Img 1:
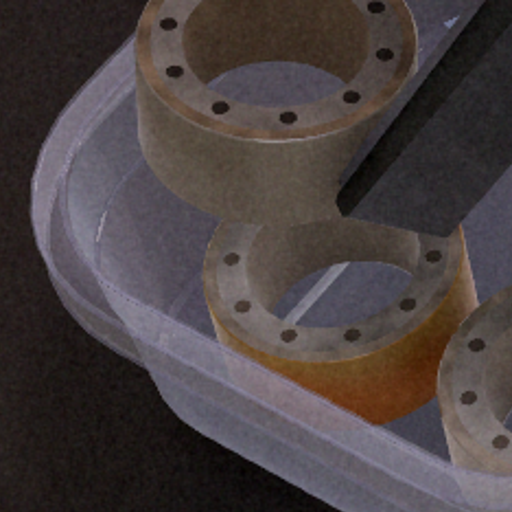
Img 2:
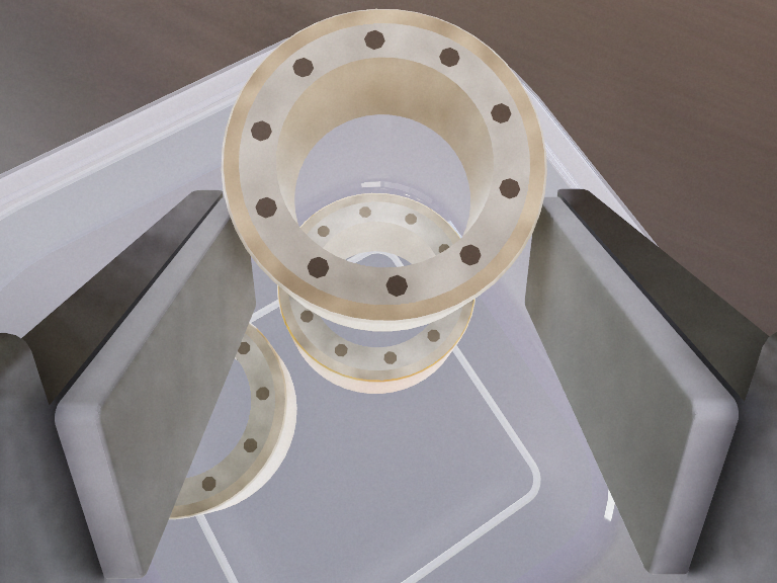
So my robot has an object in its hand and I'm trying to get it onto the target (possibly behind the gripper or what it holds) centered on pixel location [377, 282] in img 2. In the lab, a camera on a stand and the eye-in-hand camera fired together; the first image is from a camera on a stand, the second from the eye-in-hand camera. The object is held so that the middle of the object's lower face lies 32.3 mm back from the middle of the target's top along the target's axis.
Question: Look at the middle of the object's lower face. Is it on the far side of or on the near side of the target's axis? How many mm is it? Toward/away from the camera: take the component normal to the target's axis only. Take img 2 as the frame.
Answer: Far side, 3.0 mm

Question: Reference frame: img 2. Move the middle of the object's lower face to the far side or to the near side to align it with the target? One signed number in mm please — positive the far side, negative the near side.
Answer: -3.0

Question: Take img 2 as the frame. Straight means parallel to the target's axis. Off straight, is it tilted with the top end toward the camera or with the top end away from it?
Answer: Top toward

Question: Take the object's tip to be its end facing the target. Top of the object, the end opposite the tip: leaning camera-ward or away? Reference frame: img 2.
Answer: Camera-ward

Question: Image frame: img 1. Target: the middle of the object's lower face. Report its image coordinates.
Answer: (276, 126)

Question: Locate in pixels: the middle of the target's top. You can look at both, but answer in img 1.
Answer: (331, 257)

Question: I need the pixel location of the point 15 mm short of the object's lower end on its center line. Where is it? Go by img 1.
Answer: (276, 53)

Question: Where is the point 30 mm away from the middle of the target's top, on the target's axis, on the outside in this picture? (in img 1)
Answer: (298, 130)

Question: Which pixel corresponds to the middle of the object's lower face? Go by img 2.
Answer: (382, 199)

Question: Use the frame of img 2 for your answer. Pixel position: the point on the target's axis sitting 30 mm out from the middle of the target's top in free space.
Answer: (381, 222)

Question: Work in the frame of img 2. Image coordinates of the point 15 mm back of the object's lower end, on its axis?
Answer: (384, 167)

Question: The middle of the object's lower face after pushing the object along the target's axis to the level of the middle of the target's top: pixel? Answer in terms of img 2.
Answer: (378, 268)

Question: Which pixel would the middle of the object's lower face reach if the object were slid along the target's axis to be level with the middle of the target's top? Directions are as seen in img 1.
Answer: (313, 264)
